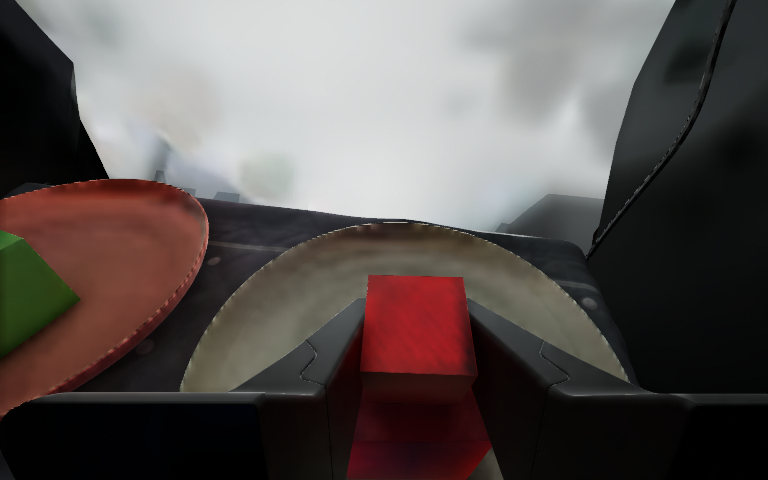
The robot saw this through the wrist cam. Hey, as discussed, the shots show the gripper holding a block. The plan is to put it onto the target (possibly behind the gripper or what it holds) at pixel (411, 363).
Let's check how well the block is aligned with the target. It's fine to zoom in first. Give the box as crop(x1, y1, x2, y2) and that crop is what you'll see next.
crop(260, 150, 590, 480)
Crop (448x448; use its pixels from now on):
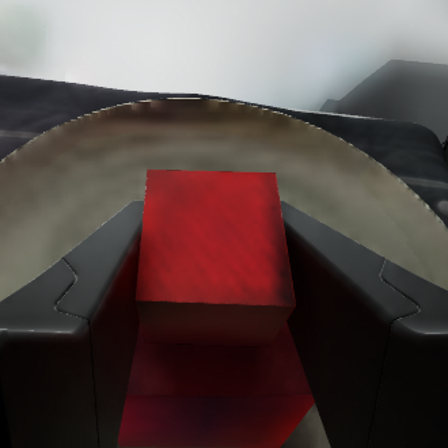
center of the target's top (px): [205, 289]
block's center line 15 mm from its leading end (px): [208, 259]
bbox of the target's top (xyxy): [102, 211, 322, 398]
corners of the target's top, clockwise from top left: [120, 211], [279, 213], [322, 398], [102, 397]
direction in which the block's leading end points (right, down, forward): [0.01, 0.66, 0.75]
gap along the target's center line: 4.3 mm
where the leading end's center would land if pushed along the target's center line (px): [204, 290]
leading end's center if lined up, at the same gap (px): [206, 281]
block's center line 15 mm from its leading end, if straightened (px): [210, 252]
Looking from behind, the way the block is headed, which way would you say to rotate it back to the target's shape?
Counterclockwise.
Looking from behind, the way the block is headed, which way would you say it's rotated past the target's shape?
Clockwise.
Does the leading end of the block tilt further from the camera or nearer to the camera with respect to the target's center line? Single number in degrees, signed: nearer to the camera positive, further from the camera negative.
-6.9
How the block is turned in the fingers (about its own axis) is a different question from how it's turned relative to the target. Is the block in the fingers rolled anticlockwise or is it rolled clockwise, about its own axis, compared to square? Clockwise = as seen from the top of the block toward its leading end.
clockwise
